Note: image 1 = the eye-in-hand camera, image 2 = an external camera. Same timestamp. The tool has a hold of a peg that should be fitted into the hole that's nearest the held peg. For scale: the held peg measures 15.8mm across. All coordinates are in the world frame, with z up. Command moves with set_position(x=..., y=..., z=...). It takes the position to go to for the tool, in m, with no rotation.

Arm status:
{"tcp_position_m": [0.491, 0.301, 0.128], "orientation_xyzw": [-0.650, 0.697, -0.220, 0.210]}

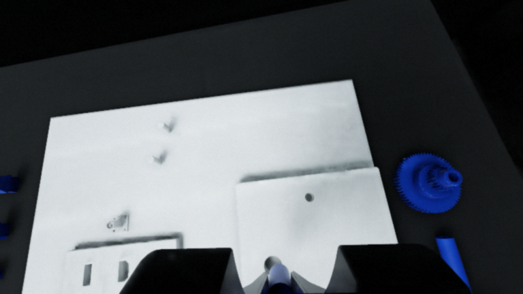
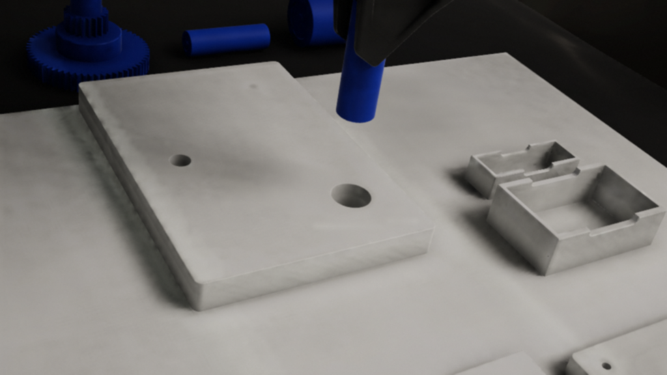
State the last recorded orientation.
[-0.650, 0.697, -0.220, 0.210]
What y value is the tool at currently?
0.301
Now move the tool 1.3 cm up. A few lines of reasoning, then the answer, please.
Now at [0.491, 0.301, 0.128]
Move by [0.000, 0.000, 0.013]
x: 0.491 + 0.000 = 0.491
y: 0.301 + 0.000 = 0.301
z: 0.128 + 0.013 = 0.141
So: set_position(x=0.491, y=0.301, z=0.141)
